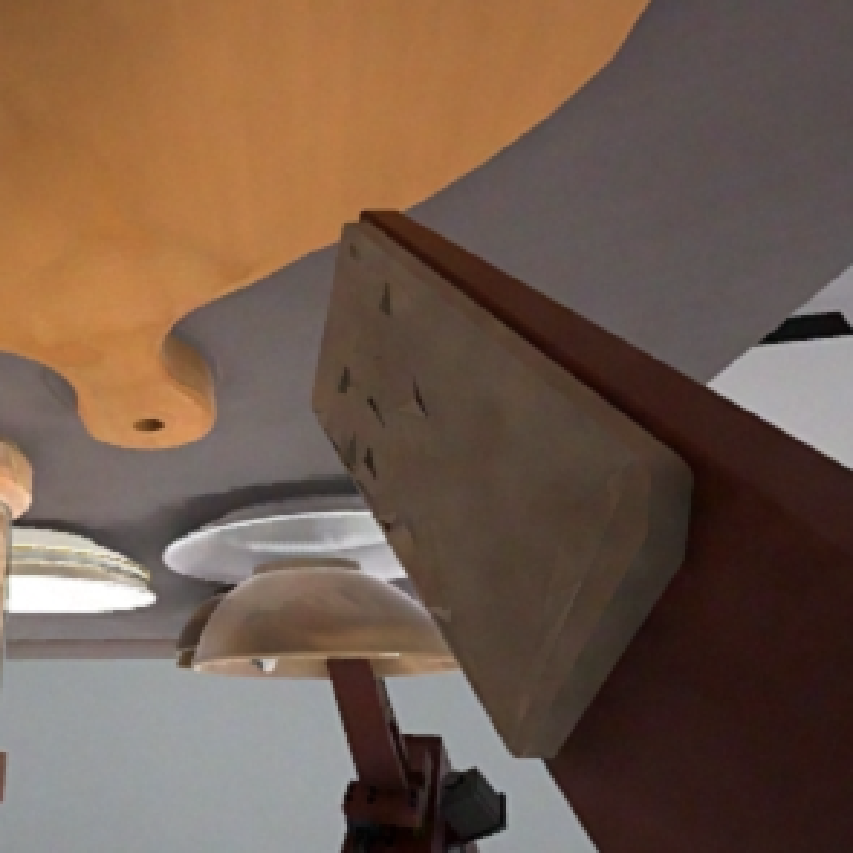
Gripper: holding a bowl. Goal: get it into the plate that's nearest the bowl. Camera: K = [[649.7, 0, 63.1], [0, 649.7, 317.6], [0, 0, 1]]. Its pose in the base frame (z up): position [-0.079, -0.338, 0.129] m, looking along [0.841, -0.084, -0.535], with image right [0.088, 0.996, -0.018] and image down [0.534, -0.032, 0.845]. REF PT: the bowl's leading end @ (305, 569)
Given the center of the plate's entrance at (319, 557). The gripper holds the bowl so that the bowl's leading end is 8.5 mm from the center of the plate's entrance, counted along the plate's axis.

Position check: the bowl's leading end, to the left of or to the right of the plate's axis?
Left
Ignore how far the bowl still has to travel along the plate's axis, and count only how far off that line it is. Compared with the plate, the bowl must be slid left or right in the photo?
Right
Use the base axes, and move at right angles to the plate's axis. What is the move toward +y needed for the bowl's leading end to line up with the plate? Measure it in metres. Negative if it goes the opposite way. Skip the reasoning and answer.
0.0113
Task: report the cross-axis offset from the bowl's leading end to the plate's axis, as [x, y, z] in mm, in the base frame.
[9.9, 11.3, 0.0]
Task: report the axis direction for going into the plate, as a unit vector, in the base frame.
[0.00, 0.00, -1.00]
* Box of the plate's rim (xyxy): [168, 515, 490, 585]
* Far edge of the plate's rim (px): (322, 584)
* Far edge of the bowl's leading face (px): (307, 579)
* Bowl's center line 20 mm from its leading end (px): (312, 608)
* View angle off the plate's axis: 78 deg
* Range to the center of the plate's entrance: 42.1 cm
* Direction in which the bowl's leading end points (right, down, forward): [0.02, -0.84, 0.54]
